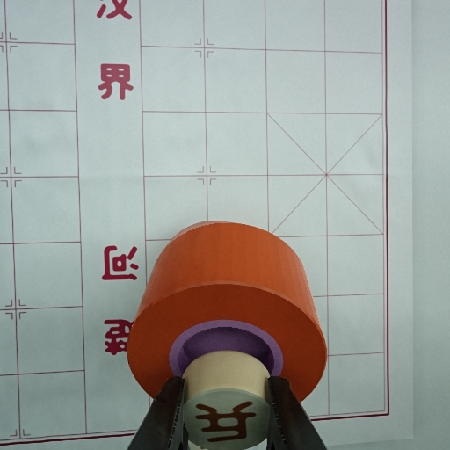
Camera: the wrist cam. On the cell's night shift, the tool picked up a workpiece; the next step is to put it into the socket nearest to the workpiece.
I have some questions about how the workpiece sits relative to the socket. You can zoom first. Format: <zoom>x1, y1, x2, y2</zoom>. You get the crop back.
<zoom>160, 280, 320, 440</zoom>
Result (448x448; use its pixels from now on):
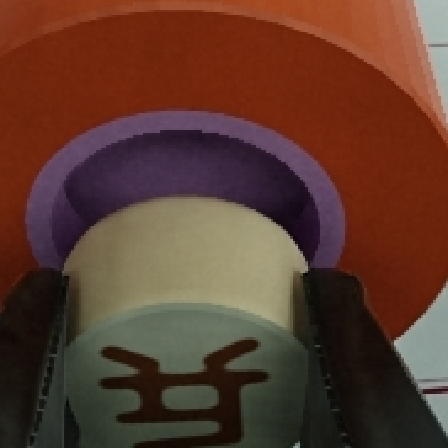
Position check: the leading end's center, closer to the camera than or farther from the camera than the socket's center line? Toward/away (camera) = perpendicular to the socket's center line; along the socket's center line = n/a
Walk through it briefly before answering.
Leading end at (186, 281), socket at (184, 231)
Gap along the axis ≈ 4.0 mm
Pushed straight in, it lands at (187, 248)
Its miss has a component of 17.0 px farther from the camera
Scale that way ≈ 6.8 px/mm
Offset = 17.0 / 6.8 = 2.5 mm
Answer: farther
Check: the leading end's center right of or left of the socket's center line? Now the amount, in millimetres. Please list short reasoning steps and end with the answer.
Leading end at (186, 281), socket at (184, 231)
Gap along the axis ≈ 4.0 mm
Pushed straight in, it lands at (187, 248)
Its miss has a component of 3.2 px right
Scale that way ≈ 9.73 px/mm
Offset = 3.2 / 9.73 = 0.3 mm
Answer: right, 0.3 mm
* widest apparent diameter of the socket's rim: 270 px
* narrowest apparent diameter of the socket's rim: 189 px
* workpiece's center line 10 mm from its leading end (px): (186, 373)
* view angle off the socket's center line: 49°
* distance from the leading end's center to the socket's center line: 2.5 mm
